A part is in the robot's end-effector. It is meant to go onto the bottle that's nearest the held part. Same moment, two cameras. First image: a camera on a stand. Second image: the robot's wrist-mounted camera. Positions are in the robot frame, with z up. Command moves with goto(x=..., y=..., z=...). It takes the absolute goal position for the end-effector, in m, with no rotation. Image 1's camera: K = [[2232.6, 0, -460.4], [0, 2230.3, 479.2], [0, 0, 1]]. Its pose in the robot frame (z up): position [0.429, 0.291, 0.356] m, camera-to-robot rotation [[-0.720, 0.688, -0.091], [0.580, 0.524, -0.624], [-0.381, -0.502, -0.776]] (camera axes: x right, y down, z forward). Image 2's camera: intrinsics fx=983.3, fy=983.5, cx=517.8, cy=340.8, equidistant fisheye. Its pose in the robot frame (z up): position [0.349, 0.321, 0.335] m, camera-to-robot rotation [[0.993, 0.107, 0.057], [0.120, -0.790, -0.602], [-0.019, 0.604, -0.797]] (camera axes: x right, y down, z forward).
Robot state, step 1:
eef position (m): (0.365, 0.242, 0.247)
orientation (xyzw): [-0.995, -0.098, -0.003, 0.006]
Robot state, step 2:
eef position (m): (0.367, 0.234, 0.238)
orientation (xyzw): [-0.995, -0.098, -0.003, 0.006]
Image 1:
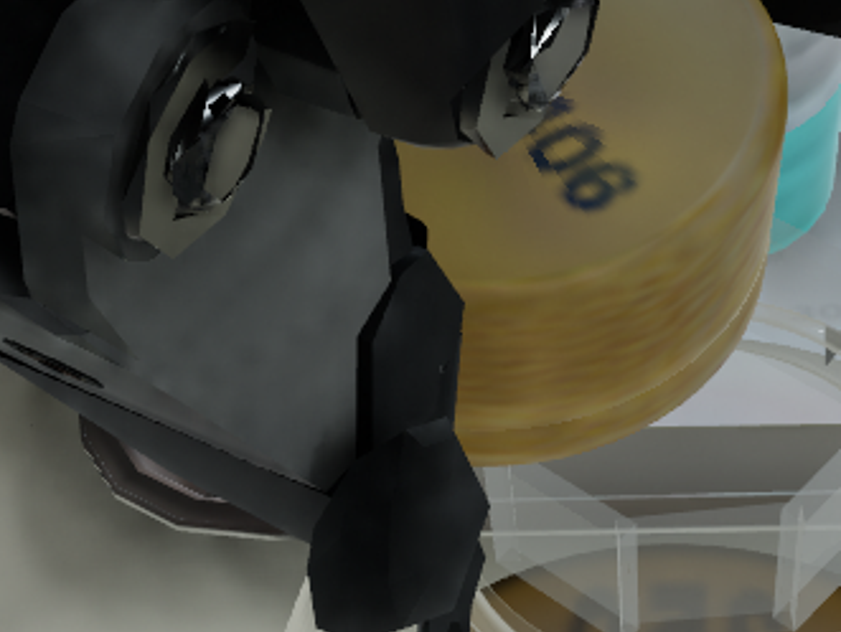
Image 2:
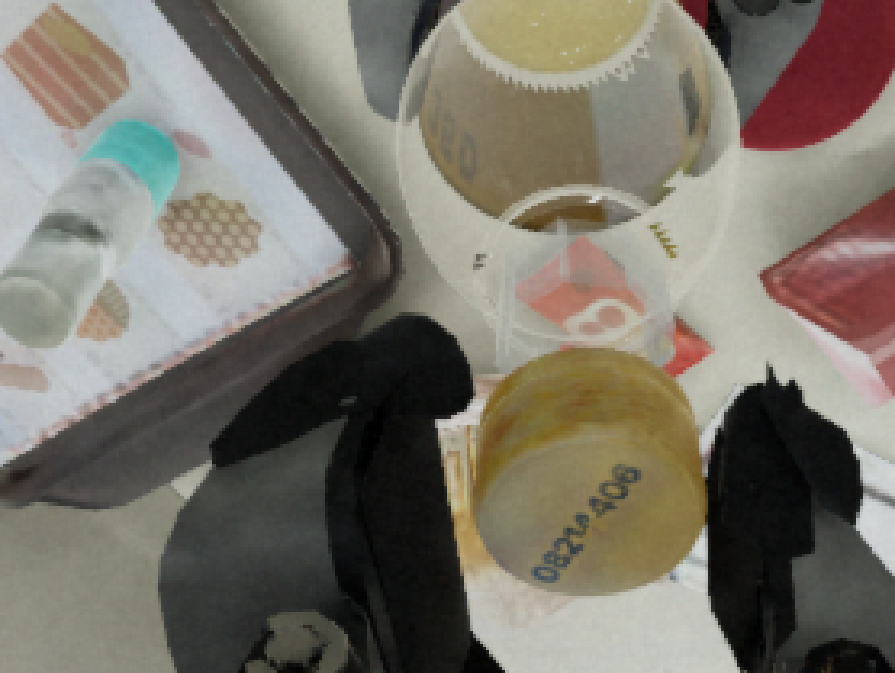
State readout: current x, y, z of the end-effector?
(0.367, 0.234, 0.238)

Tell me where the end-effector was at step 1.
(0.365, 0.242, 0.247)
